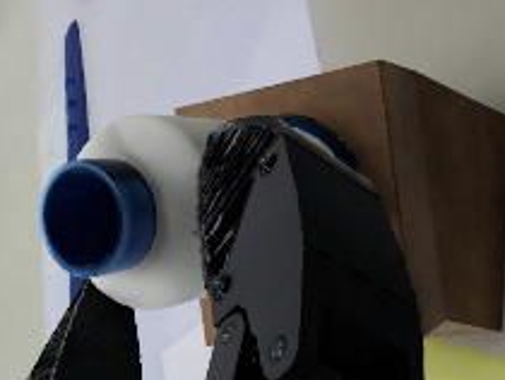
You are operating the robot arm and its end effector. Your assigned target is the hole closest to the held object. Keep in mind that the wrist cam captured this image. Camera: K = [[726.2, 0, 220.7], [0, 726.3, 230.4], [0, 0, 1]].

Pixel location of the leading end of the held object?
[289, 198]
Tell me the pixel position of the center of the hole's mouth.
[285, 197]
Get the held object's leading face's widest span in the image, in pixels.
157 px
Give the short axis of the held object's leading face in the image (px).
140 px
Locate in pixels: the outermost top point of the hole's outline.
[277, 114]
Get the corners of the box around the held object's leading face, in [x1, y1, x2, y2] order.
[223, 119, 364, 275]
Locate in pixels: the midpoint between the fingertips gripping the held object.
[165, 204]
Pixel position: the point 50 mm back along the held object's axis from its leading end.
[217, 206]
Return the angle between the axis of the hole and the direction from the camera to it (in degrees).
27°
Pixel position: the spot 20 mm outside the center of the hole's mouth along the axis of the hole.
[260, 200]
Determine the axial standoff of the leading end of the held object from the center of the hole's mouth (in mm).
2.7 mm
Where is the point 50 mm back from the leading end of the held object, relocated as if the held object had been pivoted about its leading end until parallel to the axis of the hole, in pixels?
[217, 206]
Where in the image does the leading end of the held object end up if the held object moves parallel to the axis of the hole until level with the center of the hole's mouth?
[292, 198]
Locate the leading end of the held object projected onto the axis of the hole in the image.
[282, 197]
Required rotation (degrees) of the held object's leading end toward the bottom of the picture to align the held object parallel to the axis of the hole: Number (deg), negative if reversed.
0
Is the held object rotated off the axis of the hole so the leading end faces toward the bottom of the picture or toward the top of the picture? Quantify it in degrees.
0°
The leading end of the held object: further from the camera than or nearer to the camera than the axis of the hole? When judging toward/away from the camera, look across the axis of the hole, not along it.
nearer
